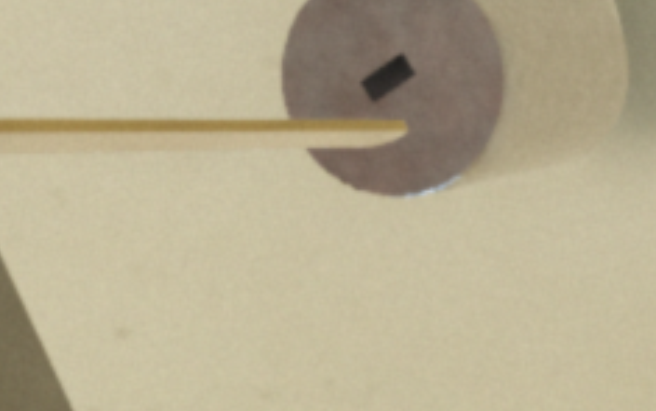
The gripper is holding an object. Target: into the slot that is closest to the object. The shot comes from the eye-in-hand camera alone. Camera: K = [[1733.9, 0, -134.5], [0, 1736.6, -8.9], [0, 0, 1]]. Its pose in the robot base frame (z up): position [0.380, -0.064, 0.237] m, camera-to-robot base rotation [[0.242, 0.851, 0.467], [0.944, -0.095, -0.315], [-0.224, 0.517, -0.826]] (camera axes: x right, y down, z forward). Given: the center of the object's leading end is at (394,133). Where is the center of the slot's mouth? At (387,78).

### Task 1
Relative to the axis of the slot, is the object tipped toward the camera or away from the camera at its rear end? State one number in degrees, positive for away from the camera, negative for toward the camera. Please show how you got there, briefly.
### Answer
If it were straight, the object would be seen about 24° from end-on
It's seen about 27° from end-on
Its rear end leans 27 - 24 = 3° away from the camera, so its leading end points toward the camera
Answer: +3
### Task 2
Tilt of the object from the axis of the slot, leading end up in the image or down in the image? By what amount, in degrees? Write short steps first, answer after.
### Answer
Leading end at (394,133)
50 mm back along its center line: (127,135)
If it were straight, that would be at (148,165)
The difference has a component of 31.3 px up in the image
At about 11.55 px/mm, that's 31.3 / 11.55 = 2.7 mm
Its rear end leans asin(2.7 / 50) = 3° that way, so its leading end points down in the image
Answer: down, 3 deg
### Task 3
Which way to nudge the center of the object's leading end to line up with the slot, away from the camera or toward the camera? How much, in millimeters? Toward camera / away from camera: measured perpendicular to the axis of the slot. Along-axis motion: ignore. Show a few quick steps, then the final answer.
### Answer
Leading end at (394,133), slot at (387,78)
Gap along the axis ≈ 23.1 mm
Pushed straight in, it lands at (478,122)
Its miss has a component of 84.2 px toward the camera
Scale that way ≈ 7.99 px/mm
Offset = 84.2 / 7.99 = 10.5 mm
Answer: away, 10.5 mm
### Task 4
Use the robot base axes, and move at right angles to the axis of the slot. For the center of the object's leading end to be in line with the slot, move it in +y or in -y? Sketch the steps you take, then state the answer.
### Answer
Move down in the image ≈ -6.4 mm, along [0.82, 0.03, 0.57]
Move away from the camera ≈ 10.5 mm, along [0.24, -0.92, -0.30]
y: -6.4 × 0.03 + 10.5 × -0.92 = -9.9 mm
Answer: -y
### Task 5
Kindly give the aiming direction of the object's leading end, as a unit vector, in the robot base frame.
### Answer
[0.55, 0.42, -0.72]
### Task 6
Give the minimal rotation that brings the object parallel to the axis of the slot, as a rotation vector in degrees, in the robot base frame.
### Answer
[-2, 3, 0]
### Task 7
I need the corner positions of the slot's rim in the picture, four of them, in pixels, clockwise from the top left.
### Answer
(359,82), (402,52), (416,73), (373,103)
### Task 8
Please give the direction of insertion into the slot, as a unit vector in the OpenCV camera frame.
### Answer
[0.66, 0.01, 0.75]
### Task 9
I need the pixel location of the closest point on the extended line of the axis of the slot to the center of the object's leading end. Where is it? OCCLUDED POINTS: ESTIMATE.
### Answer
(299,84)
